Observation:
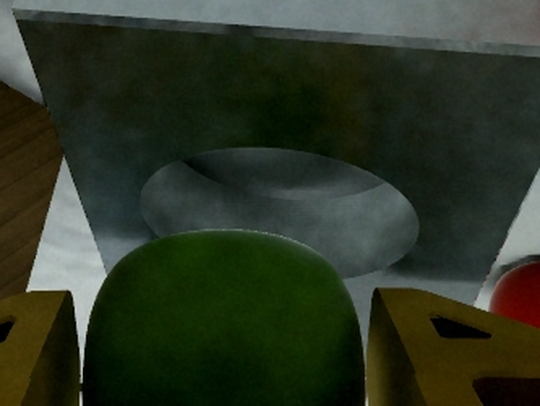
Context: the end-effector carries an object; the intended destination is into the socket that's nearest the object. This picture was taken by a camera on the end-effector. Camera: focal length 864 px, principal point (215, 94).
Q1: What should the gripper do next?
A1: Tilt the object's tail end 8° to the left, pivoting on its leading end. Move the object 5.2 mm to the right. Then guide it straight in.
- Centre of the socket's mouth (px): (276, 222)
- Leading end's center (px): (223, 276)
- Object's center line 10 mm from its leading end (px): (223, 367)
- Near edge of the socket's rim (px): (289, 149)
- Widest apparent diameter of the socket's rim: 281 px
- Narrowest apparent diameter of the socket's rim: 131 px
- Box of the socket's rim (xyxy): [140, 147, 418, 281]
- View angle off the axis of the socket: 63°
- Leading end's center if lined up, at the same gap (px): (270, 279)
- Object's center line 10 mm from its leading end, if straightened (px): (210, 366)
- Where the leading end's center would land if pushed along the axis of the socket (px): (230, 220)
